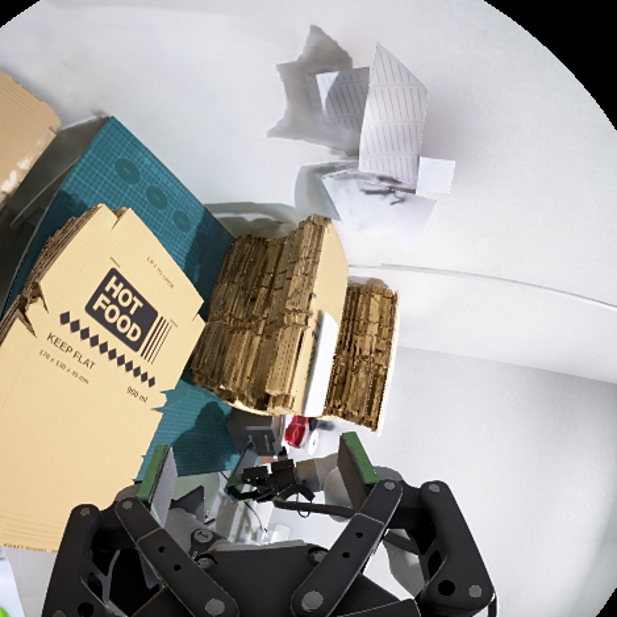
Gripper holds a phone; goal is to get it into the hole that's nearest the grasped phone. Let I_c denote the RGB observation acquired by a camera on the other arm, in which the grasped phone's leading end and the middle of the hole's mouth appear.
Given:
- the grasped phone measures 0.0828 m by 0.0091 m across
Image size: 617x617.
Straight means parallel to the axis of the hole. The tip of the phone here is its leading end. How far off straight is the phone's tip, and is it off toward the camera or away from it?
5°, toward the camera
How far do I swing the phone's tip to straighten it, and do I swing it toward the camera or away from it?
5°, away from the camera
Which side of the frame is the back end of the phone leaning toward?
Left
